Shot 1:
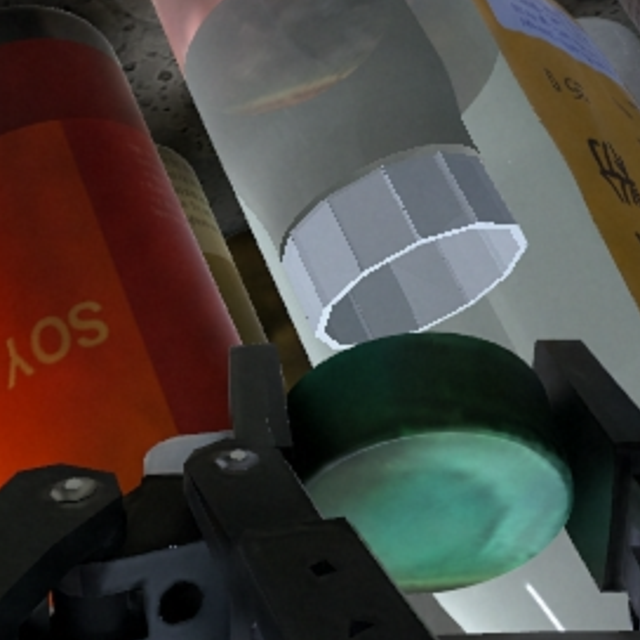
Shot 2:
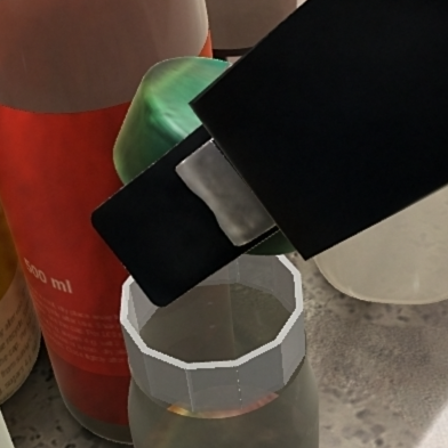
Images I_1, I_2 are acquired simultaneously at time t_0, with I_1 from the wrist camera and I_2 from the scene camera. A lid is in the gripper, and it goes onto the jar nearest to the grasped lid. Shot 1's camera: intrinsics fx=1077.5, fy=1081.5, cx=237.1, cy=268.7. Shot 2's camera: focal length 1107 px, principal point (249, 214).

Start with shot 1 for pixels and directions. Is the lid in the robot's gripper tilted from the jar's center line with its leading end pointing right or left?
Right

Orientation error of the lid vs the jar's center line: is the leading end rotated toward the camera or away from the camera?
Away

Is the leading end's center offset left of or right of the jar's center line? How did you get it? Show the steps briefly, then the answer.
Leading end at (408, 423), jar at (421, 289)
Gap along the axis ≈ 18.9 mm
Pushed straight on, it lands at (357, 318)
Its miss has a component of 70.0 px left
Scale that way ≈ 6.3 px/mm
Offset = 70.0 / 6.3 = 11.1 mm
So: Left
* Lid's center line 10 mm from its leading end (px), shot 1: (418, 477)
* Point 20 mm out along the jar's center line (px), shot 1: (478, 400)
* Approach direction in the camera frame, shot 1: [-0.36, -0.83, 0.44]
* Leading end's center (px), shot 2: (215, 188)
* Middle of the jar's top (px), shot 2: (211, 296)
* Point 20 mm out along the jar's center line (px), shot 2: (201, 223)
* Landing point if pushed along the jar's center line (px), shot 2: (223, 256)

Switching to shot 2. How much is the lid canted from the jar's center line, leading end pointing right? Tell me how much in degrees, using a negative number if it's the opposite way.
-27

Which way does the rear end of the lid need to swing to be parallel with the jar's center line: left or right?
Left
